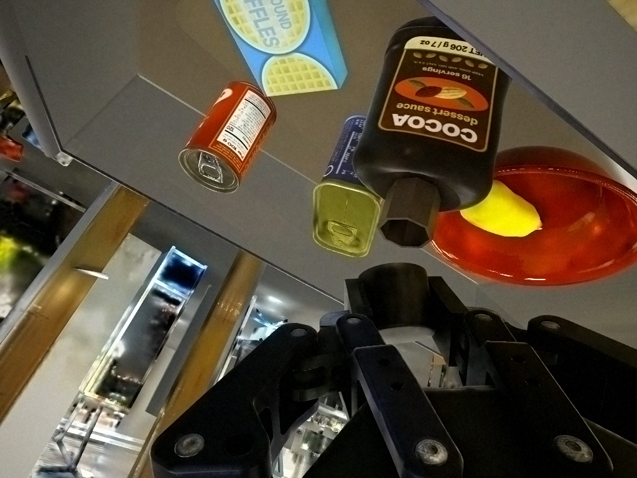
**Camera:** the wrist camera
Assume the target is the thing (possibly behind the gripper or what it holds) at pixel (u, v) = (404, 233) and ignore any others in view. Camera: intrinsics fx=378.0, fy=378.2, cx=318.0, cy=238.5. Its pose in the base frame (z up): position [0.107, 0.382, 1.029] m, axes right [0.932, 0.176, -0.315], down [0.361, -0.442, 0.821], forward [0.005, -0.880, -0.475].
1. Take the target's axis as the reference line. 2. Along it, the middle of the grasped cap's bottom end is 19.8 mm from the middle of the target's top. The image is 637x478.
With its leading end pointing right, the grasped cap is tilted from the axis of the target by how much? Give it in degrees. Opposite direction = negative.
-20
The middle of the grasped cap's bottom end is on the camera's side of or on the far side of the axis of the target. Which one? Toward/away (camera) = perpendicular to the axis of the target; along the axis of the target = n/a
Far side
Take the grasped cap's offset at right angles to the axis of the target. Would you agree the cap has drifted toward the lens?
No
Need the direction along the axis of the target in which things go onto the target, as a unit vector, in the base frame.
[0.00, 0.00, -1.00]
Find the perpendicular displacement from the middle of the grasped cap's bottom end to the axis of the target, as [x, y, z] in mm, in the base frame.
[-0.6, 5.6, 0.0]
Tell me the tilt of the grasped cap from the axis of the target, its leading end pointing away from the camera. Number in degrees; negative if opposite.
-3
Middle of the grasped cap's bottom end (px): (391, 276)
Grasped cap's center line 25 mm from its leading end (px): (398, 332)
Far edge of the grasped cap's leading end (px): (387, 288)
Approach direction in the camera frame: [0.32, -0.82, 0.48]
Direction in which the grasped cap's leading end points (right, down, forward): [-0.02, -0.88, 0.48]
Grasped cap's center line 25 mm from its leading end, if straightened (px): (378, 329)
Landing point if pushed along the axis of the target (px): (401, 239)
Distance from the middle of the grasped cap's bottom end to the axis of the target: 5.6 mm
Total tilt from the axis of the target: 20°
